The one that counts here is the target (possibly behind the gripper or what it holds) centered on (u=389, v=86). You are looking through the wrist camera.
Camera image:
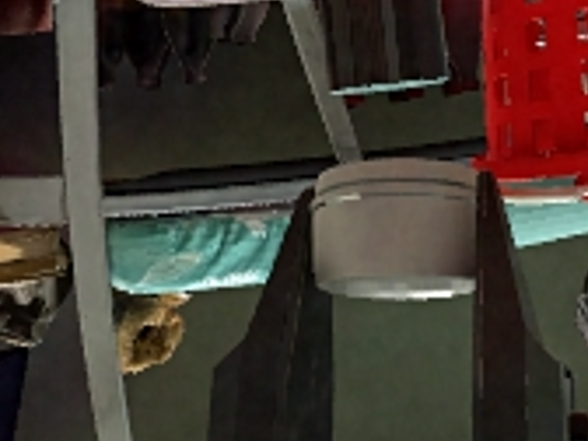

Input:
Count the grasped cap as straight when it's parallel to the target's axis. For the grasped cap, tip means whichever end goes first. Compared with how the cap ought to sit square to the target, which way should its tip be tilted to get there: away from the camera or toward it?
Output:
Toward it
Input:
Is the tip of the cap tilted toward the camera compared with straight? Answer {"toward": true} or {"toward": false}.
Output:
{"toward": false}
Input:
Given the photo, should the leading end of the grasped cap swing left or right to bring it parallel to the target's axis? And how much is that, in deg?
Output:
6° left
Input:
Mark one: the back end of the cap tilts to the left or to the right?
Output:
left
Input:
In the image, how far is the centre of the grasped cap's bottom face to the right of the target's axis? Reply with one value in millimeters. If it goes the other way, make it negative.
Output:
0.0
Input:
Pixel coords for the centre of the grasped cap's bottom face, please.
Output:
(400, 181)
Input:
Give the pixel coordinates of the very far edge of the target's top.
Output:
(389, 89)
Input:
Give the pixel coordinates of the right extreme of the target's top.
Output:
(450, 79)
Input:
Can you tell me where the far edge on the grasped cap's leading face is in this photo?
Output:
(400, 201)
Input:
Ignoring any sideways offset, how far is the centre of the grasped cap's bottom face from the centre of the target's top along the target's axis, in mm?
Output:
16.7 mm
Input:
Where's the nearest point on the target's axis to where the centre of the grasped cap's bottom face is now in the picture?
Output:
(400, 179)
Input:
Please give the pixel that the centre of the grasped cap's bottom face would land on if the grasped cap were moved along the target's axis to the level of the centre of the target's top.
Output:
(389, 85)
